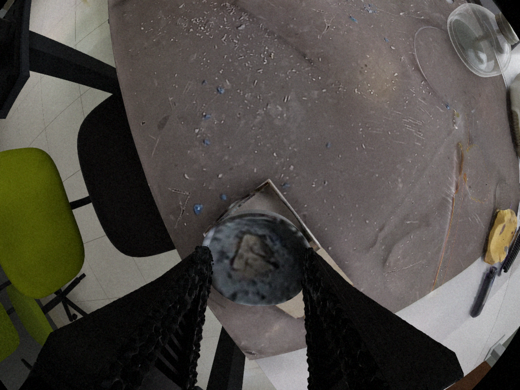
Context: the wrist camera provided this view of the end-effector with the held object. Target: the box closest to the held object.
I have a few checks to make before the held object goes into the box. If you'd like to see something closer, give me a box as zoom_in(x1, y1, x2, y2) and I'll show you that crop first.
zoom_in(160, 130, 360, 330)
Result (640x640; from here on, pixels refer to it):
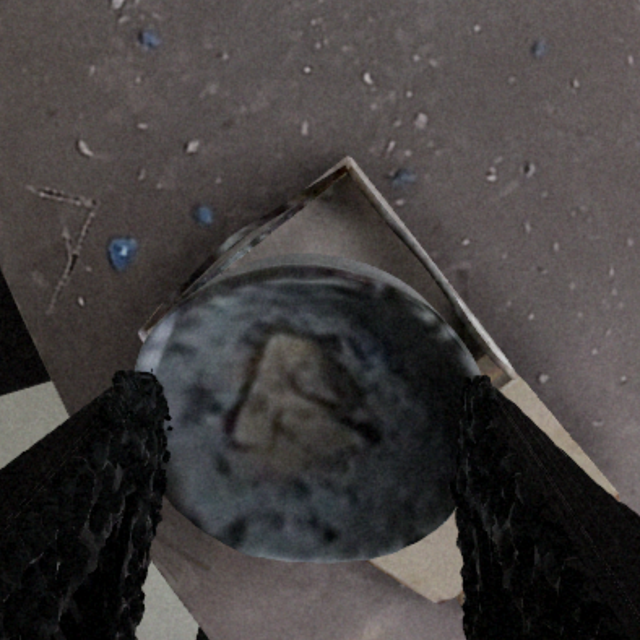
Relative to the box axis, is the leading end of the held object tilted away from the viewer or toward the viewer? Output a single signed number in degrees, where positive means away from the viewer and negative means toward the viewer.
-1
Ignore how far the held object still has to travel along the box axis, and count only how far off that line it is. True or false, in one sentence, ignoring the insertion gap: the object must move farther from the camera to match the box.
True, it must move farther from the camera.
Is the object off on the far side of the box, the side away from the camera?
No
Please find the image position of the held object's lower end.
(308, 395)
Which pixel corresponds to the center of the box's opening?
(328, 362)
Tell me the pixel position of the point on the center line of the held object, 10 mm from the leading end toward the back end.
(306, 426)
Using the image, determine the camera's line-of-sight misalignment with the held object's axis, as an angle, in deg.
27
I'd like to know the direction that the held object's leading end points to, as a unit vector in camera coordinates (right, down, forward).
[0.02, -0.20, 0.98]
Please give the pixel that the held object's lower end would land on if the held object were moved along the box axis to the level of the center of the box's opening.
(314, 347)
